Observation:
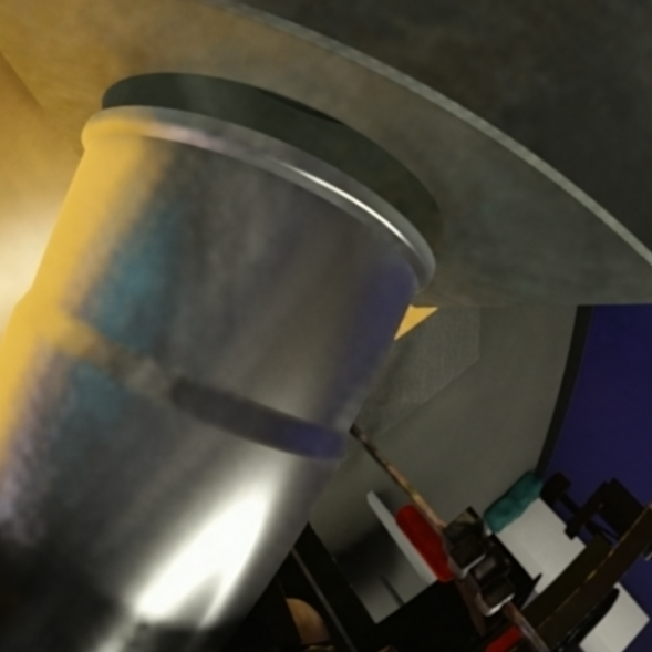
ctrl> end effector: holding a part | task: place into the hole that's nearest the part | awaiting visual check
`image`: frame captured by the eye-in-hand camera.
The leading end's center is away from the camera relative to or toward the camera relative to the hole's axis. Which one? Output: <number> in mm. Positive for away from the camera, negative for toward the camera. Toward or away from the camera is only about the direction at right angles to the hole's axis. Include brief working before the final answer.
Leading end at (257, 206), hole at (268, 179)
Gap along the axis ≈ 5.7 mm
Pushed straight in, it lands at (269, 174)
Its miss has a component of 5.4 px toward the camera
Scale that way ≈ 1.93 px/mm
Offset = 5.4 / 1.93 = 2.8 mm
So: -2.8
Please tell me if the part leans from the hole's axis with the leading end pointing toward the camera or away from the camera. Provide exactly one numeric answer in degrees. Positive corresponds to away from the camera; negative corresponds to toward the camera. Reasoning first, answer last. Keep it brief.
Leading end at (257, 206)
50 mm back along its center line: (127, 490)
If it were straight, that would be at (130, 492)
The difference has a component of 0.9 px away from the camera
At about 2.27 px/mm, that's 0.9 / 2.27 = 0.4 mm
Its tail end leans asin(0.4 / 50) = 0° that way
So: 0
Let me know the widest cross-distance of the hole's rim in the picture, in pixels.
368 px
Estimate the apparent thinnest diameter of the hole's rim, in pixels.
125 px
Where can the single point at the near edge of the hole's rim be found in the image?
(299, 101)
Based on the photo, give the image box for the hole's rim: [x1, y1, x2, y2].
[101, 72, 445, 257]
